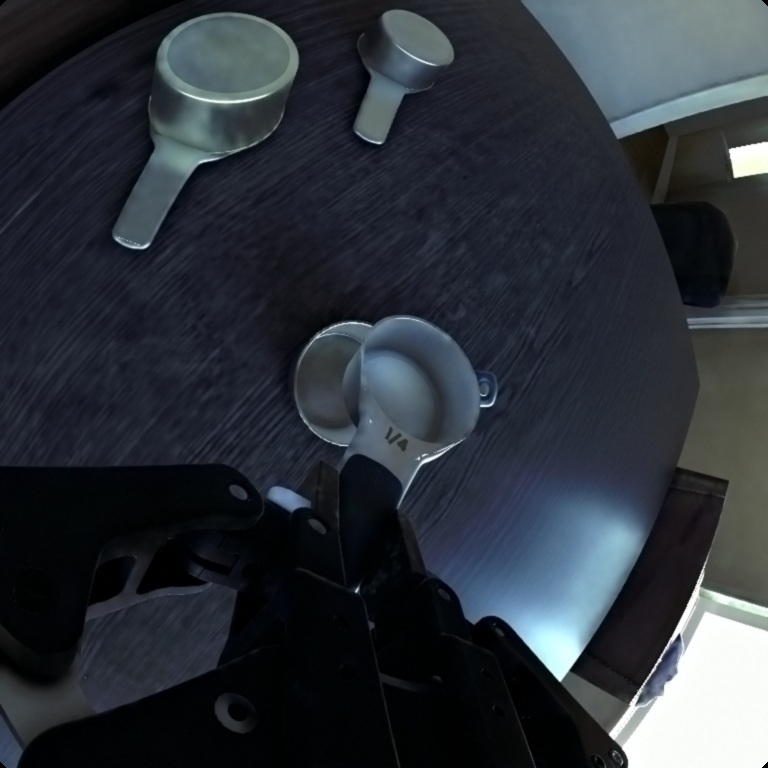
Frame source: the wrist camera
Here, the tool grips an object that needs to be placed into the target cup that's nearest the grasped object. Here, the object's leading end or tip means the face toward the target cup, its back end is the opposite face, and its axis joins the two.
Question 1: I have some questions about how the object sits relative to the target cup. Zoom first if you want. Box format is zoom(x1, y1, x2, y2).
zoom(240, 230, 500, 490)
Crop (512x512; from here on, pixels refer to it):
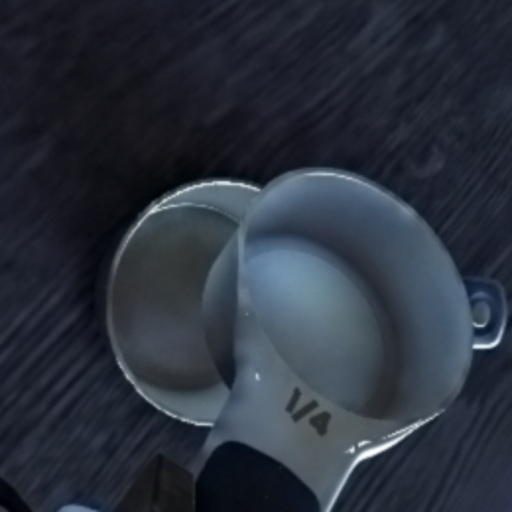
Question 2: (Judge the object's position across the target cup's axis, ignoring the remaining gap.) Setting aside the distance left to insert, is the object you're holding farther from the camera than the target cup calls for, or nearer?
Farther
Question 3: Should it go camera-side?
Yes.
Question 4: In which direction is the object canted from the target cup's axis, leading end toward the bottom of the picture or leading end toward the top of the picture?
Down
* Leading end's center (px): (306, 333)
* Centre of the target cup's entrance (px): (227, 303)
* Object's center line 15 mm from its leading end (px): (341, 307)
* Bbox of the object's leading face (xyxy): [199, 231, 399, 446]
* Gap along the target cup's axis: 27.7 mm
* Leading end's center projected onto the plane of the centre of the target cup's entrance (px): (254, 324)
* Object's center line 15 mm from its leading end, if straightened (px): (341, 340)
